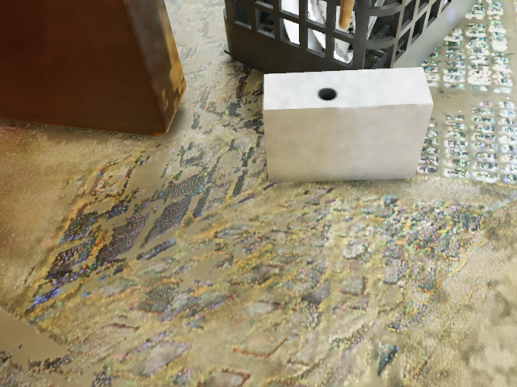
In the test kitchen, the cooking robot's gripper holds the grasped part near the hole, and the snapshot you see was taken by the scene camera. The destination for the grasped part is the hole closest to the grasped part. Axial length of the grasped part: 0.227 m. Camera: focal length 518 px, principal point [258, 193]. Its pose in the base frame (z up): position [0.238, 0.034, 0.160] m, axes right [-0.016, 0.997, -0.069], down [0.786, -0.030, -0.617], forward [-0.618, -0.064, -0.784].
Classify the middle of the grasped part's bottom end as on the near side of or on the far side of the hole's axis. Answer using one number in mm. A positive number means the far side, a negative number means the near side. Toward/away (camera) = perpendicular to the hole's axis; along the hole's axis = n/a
-1.6
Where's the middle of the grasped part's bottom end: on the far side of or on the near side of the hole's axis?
near side
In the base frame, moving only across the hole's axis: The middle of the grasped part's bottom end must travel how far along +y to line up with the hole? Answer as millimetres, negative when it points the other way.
-3.6
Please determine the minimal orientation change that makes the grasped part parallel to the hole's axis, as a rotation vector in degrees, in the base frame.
[4, -4, 0]
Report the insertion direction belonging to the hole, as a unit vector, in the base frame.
[0.00, 0.00, -1.00]
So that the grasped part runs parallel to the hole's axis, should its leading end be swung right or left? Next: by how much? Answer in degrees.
5 degrees right
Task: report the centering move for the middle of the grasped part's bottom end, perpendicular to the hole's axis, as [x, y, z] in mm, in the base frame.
[-2.0, -3.6, 0.0]
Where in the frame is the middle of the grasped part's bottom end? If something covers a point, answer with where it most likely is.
[343, 26]
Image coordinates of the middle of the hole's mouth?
[327, 94]
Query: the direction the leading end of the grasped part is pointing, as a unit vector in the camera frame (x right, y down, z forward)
[0.00, 0.57, 0.82]
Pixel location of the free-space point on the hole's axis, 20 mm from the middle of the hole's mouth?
[329, 45]
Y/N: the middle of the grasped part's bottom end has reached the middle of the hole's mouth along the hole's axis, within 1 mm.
no
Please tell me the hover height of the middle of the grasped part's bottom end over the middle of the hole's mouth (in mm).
28.2
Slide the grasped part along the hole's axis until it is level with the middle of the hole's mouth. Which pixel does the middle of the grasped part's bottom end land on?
[338, 97]
